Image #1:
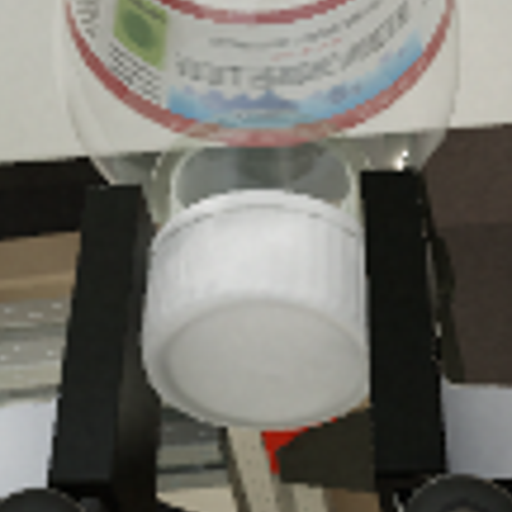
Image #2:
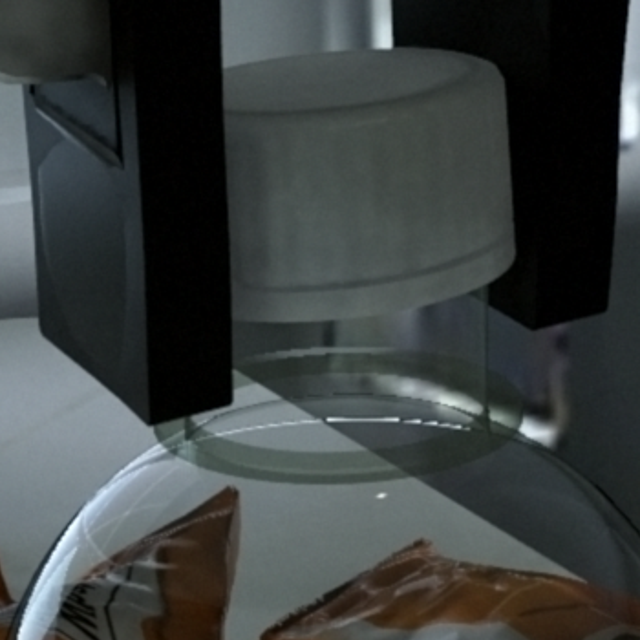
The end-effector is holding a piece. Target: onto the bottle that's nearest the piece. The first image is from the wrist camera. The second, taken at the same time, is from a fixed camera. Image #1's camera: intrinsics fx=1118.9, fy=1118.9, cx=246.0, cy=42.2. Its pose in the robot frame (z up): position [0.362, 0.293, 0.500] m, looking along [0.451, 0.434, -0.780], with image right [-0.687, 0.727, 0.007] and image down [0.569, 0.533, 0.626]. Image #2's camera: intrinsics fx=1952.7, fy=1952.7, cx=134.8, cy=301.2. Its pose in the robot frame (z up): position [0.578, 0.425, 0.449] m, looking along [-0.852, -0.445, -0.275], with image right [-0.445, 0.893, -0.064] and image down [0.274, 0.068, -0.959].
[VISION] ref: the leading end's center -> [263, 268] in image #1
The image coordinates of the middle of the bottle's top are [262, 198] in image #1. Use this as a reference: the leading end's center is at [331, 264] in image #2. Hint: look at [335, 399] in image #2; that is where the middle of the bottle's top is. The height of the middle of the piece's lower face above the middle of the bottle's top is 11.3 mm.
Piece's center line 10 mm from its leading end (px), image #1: [261, 334]
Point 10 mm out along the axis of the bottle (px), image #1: [264, 257]
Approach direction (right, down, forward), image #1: [-0.01, -0.63, 0.78]
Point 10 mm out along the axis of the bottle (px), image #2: [331, 279]
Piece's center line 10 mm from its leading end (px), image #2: [322, 140]
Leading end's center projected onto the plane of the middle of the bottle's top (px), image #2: [336, 400]
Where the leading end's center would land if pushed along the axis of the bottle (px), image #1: [261, 200]
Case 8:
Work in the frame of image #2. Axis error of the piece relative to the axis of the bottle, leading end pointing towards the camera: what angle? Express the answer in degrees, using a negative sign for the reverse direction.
-1
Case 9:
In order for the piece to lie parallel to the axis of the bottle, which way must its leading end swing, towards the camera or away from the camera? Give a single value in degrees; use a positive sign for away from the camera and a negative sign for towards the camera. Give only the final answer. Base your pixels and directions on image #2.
-1
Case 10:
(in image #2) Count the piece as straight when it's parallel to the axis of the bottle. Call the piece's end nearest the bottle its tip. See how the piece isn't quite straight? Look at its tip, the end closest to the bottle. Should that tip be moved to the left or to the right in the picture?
Left
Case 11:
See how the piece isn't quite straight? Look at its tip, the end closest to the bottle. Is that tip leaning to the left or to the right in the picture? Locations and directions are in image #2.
Right
